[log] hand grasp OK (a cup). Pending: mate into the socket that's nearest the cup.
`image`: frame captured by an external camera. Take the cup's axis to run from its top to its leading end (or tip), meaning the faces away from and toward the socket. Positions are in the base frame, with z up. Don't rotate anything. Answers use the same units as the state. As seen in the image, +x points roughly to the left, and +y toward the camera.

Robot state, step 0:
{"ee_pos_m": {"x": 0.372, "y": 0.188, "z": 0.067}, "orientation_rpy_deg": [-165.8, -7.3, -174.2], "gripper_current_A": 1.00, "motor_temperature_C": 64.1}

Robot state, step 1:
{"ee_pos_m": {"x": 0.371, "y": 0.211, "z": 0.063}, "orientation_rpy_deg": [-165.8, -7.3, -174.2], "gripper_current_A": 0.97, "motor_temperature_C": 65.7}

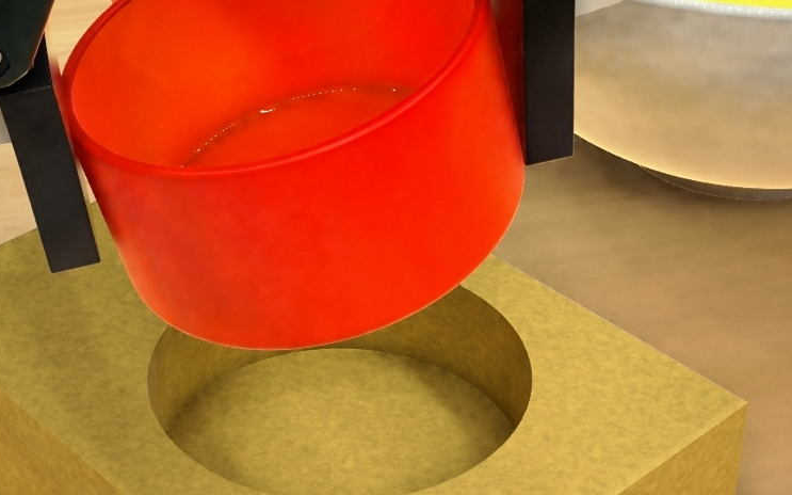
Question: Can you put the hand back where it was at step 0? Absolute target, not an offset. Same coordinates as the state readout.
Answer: {"x": 0.372, "y": 0.188, "z": 0.067}
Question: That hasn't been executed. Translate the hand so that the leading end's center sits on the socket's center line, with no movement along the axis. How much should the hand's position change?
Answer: {"x": -0.002, "y": -0.009, "z": 0.000}
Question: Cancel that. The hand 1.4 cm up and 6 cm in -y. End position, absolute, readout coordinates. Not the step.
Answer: {"x": 0.371, "y": 0.151, "z": 0.077}
